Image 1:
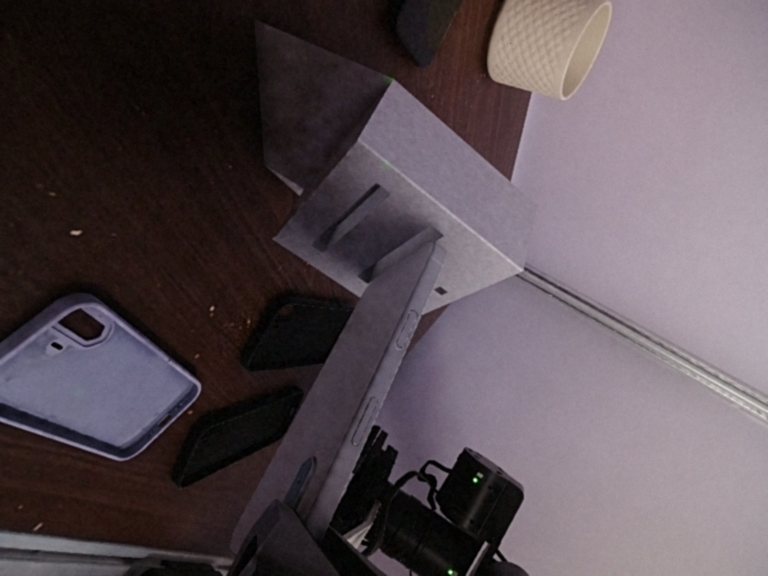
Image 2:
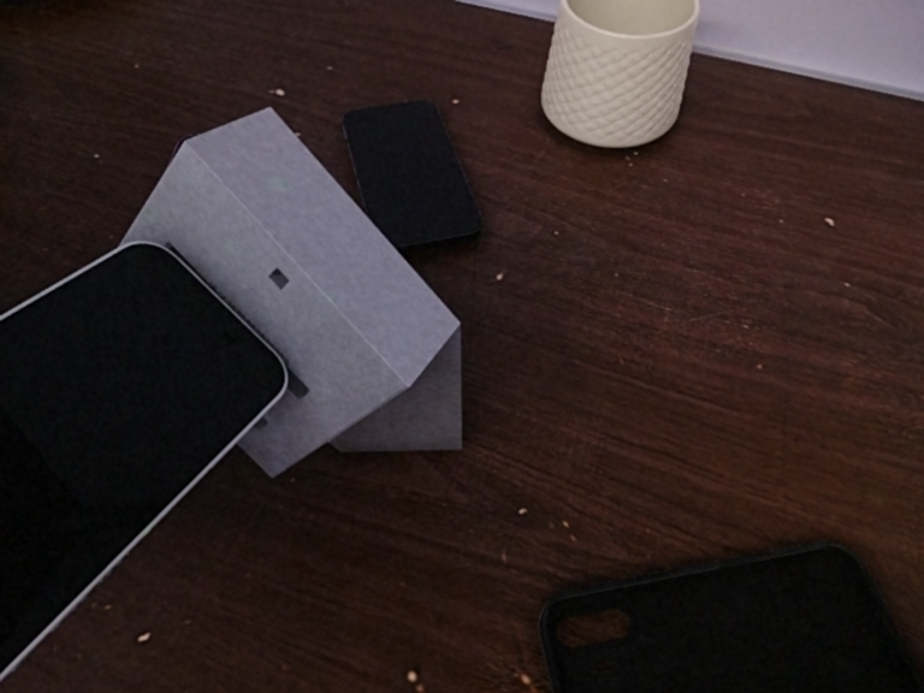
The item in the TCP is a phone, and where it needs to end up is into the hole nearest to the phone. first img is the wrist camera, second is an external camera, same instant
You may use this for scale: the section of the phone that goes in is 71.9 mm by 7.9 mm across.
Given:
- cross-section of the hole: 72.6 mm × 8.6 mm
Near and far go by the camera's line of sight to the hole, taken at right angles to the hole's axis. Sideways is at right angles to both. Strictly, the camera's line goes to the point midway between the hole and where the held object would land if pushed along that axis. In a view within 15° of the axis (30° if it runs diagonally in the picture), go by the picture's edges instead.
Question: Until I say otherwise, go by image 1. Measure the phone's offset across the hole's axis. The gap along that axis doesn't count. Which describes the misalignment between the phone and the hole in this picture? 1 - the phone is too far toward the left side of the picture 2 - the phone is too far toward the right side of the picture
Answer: 2

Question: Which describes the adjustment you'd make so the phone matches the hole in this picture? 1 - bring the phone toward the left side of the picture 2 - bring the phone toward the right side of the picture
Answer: 1

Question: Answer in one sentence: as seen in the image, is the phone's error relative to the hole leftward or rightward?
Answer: Its error is rightward.

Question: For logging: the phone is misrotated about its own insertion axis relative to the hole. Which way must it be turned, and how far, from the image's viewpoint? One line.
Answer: clockwise 2 degrees

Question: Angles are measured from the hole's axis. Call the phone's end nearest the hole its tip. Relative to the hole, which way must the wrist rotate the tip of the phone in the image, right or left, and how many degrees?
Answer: Left, 4 degrees

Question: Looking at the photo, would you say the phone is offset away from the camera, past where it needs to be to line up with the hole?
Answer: No

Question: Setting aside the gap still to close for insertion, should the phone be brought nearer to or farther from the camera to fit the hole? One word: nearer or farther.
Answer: farther
